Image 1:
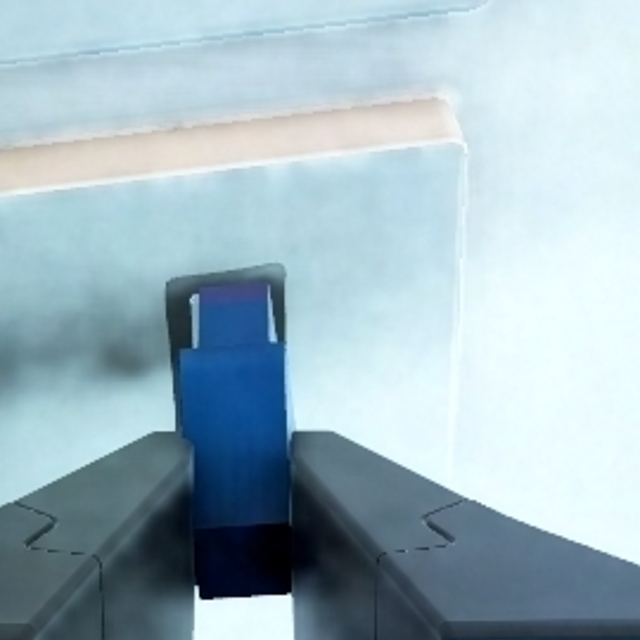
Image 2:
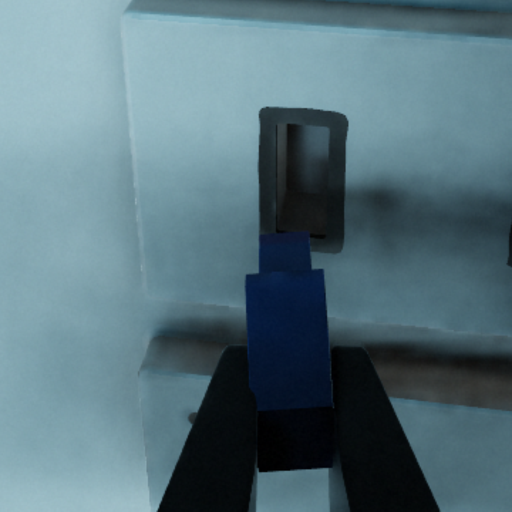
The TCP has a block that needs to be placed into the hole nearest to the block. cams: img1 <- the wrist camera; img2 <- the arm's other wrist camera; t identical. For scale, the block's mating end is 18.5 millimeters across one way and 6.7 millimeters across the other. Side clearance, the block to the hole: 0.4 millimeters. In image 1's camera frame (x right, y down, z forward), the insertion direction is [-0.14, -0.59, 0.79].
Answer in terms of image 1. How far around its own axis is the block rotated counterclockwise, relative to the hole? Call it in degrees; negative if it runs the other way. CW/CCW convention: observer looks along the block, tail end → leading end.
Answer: 5
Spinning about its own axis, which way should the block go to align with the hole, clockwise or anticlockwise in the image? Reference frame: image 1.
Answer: It should go clockwise.
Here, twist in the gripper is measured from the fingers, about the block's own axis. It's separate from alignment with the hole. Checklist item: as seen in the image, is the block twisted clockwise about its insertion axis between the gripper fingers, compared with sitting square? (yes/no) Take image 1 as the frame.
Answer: No
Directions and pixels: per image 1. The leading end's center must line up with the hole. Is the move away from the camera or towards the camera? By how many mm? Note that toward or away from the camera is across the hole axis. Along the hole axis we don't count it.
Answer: 10.0 mm away
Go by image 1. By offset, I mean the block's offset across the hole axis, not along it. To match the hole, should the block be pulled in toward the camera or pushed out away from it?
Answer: Pushed out
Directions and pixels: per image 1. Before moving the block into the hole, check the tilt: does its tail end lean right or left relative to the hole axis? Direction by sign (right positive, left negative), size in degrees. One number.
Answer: -9
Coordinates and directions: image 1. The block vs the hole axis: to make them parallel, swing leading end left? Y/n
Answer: Yes
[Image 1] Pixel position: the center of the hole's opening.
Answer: [228, 359]
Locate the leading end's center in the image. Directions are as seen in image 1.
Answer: [244, 353]
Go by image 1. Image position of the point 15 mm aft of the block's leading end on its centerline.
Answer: [244, 468]
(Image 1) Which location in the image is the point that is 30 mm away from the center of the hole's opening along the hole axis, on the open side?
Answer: [278, 577]
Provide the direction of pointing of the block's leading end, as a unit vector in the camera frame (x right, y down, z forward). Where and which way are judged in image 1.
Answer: [0.02, -0.63, 0.78]
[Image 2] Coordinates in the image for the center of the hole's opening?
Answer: [301, 182]
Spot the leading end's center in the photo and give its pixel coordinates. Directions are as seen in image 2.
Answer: [289, 286]
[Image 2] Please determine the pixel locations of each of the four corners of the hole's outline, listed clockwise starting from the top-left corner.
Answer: [275, 122], [329, 126], [326, 239], [275, 234]
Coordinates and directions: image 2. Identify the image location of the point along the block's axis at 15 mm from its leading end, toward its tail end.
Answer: [292, 368]
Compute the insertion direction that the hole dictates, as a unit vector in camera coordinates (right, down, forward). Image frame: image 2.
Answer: [0.14, -0.47, 0.87]
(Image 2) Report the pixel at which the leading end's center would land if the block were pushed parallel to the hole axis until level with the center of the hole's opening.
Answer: [299, 239]
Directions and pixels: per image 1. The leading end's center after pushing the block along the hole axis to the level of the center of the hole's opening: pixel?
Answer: [228, 286]
